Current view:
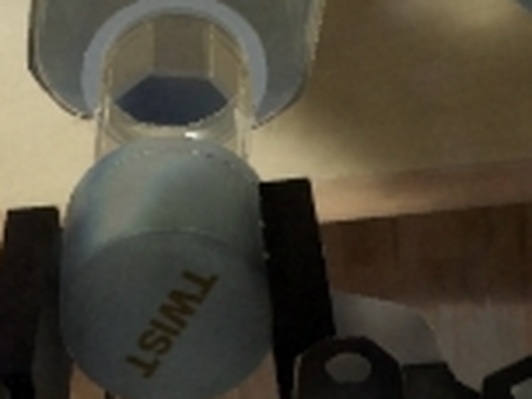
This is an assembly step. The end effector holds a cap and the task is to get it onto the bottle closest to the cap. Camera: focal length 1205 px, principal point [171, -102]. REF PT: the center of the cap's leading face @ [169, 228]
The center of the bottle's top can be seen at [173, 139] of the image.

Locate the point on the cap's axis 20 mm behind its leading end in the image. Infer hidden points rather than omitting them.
[167, 315]
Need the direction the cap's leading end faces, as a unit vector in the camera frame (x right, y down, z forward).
[0.01, -0.32, 0.95]
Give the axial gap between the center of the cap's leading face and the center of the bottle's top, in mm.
12.7 mm
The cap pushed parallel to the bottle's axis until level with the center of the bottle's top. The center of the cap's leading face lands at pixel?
[170, 181]
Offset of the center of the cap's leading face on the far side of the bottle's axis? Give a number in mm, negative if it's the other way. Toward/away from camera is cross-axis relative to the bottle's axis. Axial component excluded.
7.6
